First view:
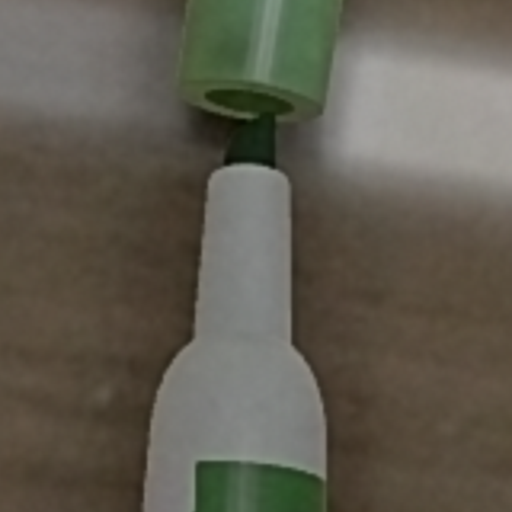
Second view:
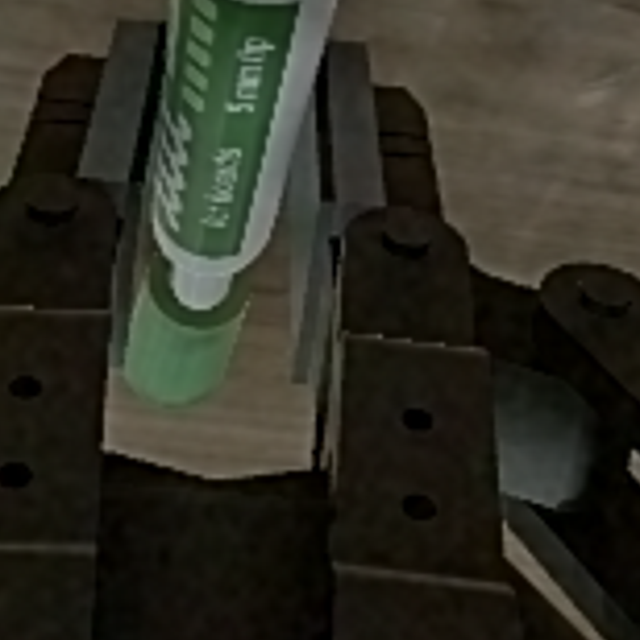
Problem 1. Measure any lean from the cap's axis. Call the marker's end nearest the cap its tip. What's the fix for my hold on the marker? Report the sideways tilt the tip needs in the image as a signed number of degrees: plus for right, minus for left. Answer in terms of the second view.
-3.5°

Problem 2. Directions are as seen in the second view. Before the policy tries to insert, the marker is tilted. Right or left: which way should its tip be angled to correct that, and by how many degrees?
Left, 3.5 degrees

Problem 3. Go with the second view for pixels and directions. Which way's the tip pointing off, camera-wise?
Away from the camera.

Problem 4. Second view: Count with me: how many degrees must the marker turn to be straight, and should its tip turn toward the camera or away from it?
10.1 degrees, toward the camera.

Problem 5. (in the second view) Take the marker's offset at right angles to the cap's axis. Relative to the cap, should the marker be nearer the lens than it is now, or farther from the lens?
Farther

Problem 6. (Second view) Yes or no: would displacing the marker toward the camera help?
No

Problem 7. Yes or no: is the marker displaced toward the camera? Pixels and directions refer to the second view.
Yes
